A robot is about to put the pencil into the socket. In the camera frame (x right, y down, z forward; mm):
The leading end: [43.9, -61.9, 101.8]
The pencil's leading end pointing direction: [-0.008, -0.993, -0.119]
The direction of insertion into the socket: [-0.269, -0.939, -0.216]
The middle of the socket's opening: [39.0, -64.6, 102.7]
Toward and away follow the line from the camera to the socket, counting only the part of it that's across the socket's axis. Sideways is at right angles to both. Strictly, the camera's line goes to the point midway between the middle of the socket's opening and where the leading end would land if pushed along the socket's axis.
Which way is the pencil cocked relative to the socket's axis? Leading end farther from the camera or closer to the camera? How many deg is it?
12 degrees farther
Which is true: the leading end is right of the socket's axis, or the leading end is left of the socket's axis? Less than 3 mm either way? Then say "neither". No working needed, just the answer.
right
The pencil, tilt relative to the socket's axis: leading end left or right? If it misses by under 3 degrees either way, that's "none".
right
